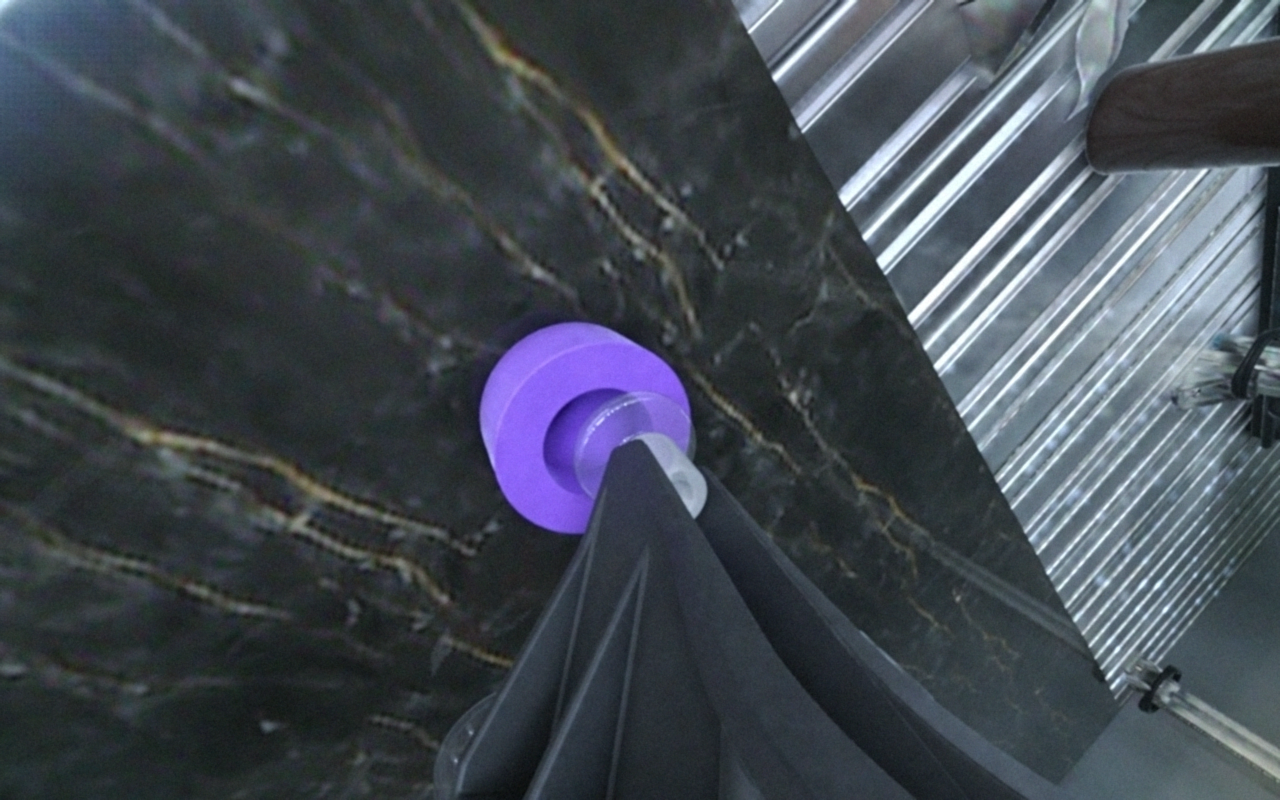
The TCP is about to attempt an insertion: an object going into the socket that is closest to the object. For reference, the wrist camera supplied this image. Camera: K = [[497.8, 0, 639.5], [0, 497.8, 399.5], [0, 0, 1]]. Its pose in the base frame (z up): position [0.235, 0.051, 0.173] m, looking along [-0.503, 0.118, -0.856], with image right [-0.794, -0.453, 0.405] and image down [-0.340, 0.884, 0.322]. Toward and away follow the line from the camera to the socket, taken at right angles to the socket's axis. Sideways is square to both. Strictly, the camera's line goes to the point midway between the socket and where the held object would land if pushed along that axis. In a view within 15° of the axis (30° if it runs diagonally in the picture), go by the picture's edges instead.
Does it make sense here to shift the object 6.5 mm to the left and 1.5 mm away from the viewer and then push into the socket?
No. Swing the object's back end 3° to the right, pivoting on its leading end. Then make that move, and push it straight in.

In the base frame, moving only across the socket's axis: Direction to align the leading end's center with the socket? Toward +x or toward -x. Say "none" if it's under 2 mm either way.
none

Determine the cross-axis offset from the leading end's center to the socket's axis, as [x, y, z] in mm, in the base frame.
[1.3, 6.5, 0.0]

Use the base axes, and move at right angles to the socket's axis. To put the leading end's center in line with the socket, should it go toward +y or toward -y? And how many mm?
+y, 6.5 mm

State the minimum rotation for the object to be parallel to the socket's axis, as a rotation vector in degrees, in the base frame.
[3, -2, 0]

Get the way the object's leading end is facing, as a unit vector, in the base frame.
[-0.03, -0.05, -1.00]
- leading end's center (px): (632, 448)
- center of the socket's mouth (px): (600, 443)
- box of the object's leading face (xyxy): [571, 389, 688, 502]
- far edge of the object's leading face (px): (665, 484)
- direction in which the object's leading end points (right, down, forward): [-0.36, -0.35, 0.86]
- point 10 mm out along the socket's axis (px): (611, 456)
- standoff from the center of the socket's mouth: 16.7 mm
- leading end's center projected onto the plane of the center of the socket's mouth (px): (612, 427)
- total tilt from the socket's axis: 3°
